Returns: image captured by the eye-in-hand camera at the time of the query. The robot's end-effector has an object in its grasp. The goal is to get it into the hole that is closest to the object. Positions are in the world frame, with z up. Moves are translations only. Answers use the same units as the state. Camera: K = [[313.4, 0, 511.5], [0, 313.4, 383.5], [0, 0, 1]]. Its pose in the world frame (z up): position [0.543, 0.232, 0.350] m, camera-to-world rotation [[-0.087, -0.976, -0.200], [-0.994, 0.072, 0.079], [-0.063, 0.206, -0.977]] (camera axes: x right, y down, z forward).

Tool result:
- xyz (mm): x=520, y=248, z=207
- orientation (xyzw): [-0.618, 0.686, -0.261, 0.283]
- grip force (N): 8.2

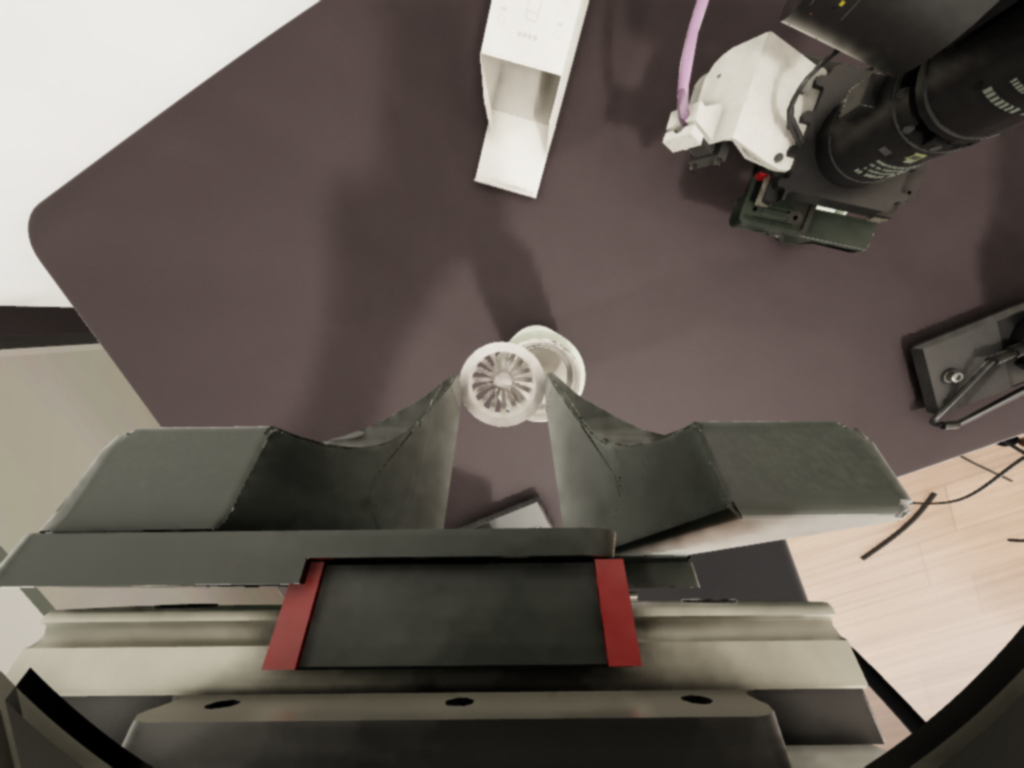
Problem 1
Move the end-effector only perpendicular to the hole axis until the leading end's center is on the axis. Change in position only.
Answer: x=-7, y=-19, z=0
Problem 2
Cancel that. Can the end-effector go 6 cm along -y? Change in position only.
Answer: x=0, y=-60, z=0
